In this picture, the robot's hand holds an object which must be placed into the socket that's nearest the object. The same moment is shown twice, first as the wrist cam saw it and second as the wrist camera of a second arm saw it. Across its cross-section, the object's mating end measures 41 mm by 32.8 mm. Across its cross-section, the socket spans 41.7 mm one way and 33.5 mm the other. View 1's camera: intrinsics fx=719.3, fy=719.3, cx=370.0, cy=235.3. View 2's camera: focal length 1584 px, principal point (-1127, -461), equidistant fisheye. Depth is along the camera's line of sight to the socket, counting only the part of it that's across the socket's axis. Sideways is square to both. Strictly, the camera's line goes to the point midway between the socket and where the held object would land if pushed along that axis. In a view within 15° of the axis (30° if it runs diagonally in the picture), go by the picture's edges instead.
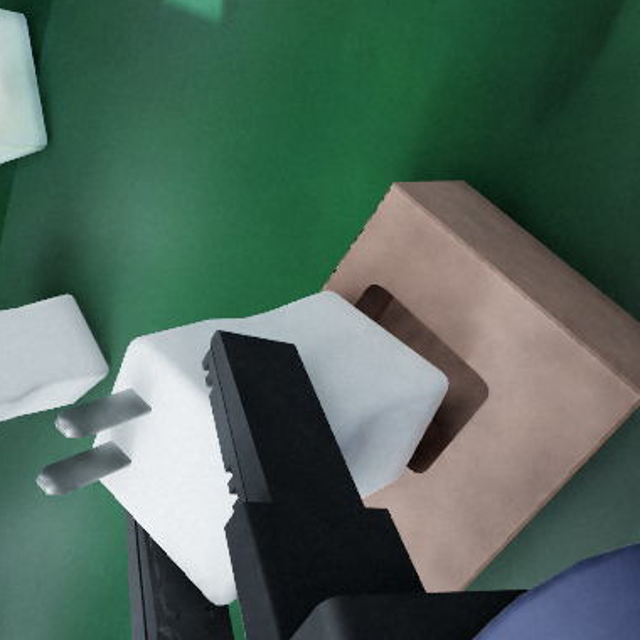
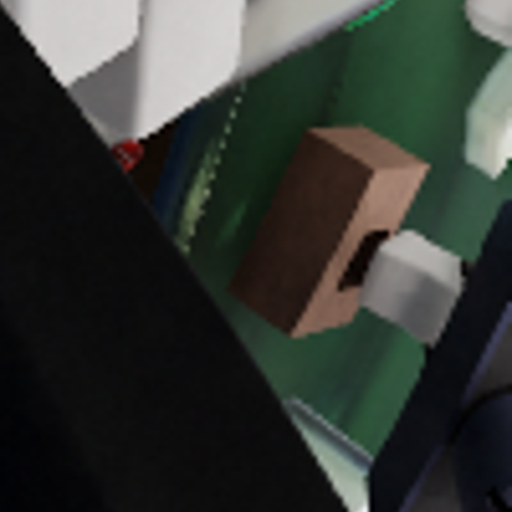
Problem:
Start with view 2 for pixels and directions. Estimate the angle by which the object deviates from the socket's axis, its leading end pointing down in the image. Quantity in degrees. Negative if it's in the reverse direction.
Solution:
3
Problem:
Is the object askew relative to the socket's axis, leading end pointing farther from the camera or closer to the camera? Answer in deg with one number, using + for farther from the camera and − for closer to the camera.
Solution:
-2
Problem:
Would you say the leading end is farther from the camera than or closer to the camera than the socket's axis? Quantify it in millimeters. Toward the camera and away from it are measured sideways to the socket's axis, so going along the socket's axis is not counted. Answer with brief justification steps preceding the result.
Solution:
View 2: leading end at (380, 264), socket at (363, 260)
View 1: leading end at (363, 381), socket at (396, 378)
Let g be the gap along the axis, d the offset away from view 2's camera, and s the offset downward in view 2
s ≈ -3.0 mm
In view 2 it looks 10.0 mm out along the axis: 0.95 g + 0.32 d = 10.0
In view 1 it looks -3.3 mm across the axis (down is positive): -1.0 d - 0.1 s = -3.3
Solving: g = 9.3 mm, d = 3.6 mm
Answer: farther, 3.6 mm
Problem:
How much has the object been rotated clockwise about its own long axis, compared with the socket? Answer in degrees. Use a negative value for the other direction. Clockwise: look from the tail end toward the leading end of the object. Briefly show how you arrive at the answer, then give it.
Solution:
Across its leading end, its midline runs from (368, 292) to (392, 236)
Matched to the socket, that would run from (367, 292) to (394, 235)
So it's rolled about 9° counterclockwise
Answer: -9
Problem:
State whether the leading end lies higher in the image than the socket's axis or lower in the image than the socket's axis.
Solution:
higher
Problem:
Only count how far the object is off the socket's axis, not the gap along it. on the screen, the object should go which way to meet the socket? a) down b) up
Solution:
a
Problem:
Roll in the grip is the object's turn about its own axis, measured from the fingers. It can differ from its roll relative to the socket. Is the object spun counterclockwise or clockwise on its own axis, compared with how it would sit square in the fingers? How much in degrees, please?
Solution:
counterclockwise, 8 deg
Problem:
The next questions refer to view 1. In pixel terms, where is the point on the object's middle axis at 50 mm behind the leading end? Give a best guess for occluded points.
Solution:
(224, 446)
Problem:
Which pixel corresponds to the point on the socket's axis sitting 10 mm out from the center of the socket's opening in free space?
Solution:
(378, 388)
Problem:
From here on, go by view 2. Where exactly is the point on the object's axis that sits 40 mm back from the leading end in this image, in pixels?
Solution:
(437, 296)
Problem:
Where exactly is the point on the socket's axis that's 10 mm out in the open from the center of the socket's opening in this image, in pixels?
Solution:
(376, 269)
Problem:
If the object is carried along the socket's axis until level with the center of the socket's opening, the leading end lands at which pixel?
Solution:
(368, 256)
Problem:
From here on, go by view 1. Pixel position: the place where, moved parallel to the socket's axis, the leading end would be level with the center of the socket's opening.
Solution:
(380, 372)
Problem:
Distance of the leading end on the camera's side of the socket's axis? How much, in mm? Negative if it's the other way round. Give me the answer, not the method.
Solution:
-3.4
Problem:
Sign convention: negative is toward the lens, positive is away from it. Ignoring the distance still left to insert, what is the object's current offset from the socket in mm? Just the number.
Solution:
3.4
